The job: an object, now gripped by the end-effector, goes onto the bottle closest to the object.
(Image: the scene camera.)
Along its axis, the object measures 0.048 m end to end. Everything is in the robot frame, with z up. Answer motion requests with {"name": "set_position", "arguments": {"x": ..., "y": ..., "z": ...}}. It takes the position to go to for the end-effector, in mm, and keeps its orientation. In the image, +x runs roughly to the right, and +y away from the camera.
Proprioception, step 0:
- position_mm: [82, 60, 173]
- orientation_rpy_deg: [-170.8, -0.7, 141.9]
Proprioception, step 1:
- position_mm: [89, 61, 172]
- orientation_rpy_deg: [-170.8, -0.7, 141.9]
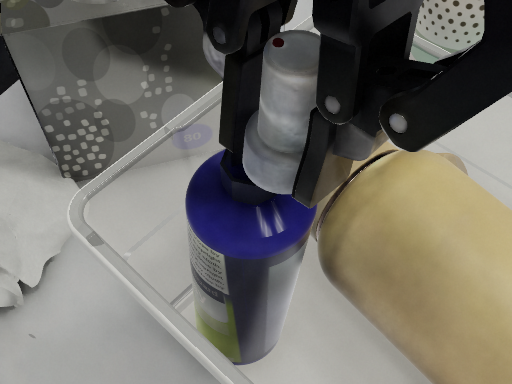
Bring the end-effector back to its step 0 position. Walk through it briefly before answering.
Now at [89, 61, 172]
Move by [-7, -1, 1]
x: 89 - 7 = 82
y: 61 - 1 = 60
z: 172 + 1 = 173
=> {"name": "set_position", "arguments": {"x": 82, "y": 60, "z": 173}}
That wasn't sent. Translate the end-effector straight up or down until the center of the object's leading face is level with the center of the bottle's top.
{"name": "set_position", "arguments": {"x": 89, "y": 61, "z": 160}}
